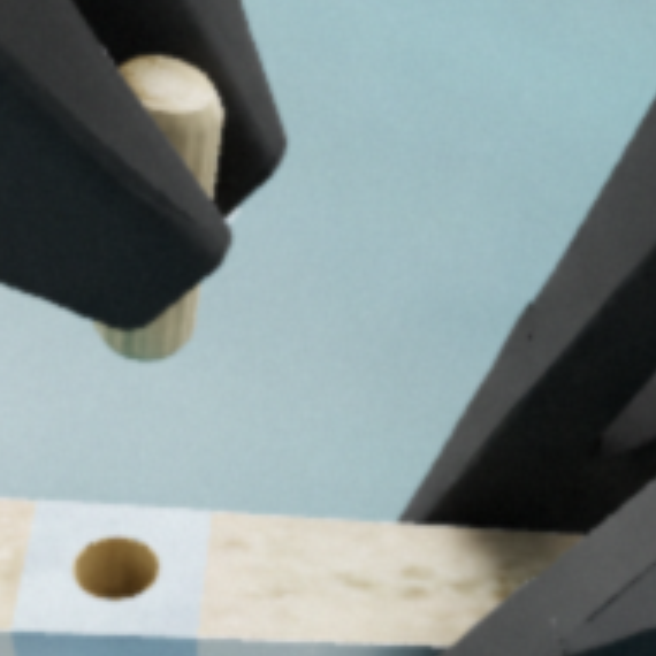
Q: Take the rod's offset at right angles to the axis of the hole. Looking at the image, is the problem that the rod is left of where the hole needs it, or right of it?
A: It's right of it.
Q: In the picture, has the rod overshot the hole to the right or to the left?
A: It has overshot to the right.
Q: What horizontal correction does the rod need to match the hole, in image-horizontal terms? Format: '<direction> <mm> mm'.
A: left 2.4 mm
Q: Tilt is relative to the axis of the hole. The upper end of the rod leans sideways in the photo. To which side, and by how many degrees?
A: Right, 3°
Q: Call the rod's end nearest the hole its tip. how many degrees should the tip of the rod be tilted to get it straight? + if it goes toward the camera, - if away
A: +2°
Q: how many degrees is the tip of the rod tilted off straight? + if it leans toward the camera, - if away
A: -2°
